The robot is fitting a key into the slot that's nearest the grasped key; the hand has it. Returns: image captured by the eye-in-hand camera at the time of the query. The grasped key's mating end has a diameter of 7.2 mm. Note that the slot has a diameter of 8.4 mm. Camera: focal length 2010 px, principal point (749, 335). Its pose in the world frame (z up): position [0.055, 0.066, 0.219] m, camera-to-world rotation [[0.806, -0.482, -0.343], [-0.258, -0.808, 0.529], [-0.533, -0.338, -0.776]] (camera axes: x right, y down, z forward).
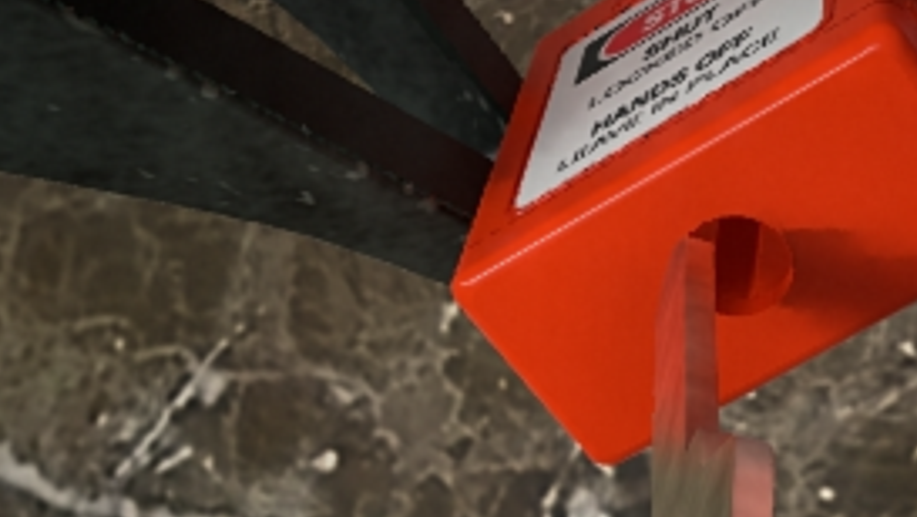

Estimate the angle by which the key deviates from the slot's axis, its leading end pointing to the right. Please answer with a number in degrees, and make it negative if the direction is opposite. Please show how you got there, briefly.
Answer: Leading end at (683, 263)
20 mm back along its center line: (684, 421)
If it were straight, that would be at (658, 422)
The difference has a component of 25.9 px to the right
At about 16.25 px/mm, that's 25.9 / 16.25 = 1.6 mm
Its back end leans asin(1.6 / 20) = 5° that way, so its leading end points to the left
=> -5
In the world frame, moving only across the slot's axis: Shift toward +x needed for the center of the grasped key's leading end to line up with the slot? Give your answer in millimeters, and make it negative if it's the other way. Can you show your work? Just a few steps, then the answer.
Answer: Move to the right ≈ 3.7 mm, along [0.73, -0.35, -0.59]
Move away from the viewer ≈ 1.7 mm, along [-0.69, -0.37, -0.62]
x: 3.7 × 0.73 + 1.7 × -0.69 = 1.5 mm
=> 1.5
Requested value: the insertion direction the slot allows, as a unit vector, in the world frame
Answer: [0.00, 0.86, -0.51]
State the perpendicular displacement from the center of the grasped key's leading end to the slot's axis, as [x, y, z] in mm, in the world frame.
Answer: [1.5, -1.9, -3.2]
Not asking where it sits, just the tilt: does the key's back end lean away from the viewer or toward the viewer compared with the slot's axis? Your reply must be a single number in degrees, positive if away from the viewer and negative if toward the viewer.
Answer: -1
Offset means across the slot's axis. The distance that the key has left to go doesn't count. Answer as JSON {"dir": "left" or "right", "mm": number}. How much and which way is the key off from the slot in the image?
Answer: {"dir": "left", "mm": 3.7}
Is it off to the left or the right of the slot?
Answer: left
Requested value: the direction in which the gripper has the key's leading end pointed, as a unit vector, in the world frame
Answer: [-0.07, 0.88, -0.47]
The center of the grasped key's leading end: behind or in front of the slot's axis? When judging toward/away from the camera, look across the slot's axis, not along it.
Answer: in front
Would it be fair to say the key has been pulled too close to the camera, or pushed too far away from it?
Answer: pulled
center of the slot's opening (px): (735, 266)
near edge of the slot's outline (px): (742, 215)
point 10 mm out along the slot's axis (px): (727, 339)
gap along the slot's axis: 3.5 mm
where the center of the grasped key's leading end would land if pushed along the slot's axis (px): (687, 239)
